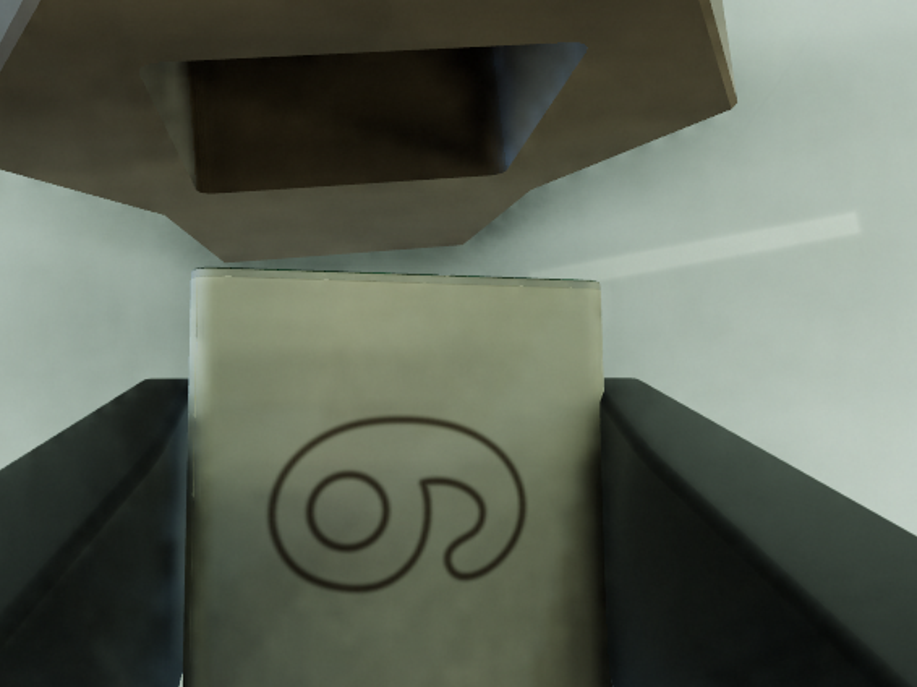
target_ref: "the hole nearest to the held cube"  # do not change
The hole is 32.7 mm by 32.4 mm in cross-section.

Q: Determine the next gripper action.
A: Swing the held cube's tail end 5 degrees right, pivoting on its leading end. Roll it 7 degrees counterclockwise, as seen from its tail end. Then guide it straight in.
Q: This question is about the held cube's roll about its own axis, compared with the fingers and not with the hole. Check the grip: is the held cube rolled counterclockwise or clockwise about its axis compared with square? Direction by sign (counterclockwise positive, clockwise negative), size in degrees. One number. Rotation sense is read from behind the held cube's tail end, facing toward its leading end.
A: -10
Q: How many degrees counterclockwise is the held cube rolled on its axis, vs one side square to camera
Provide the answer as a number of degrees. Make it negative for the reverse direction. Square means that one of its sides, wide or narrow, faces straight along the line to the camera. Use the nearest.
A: -10
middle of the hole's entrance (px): (360, 131)
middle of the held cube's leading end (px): (372, 302)
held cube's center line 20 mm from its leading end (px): (372, 540)
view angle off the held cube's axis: 82 degrees
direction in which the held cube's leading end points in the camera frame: [-0.01, -0.99, 0.12]
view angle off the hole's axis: 71 degrees
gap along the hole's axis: 15.3 mm
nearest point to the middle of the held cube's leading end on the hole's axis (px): (376, 302)
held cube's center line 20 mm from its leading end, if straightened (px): (394, 539)
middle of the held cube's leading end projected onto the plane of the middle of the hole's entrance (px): (356, 131)
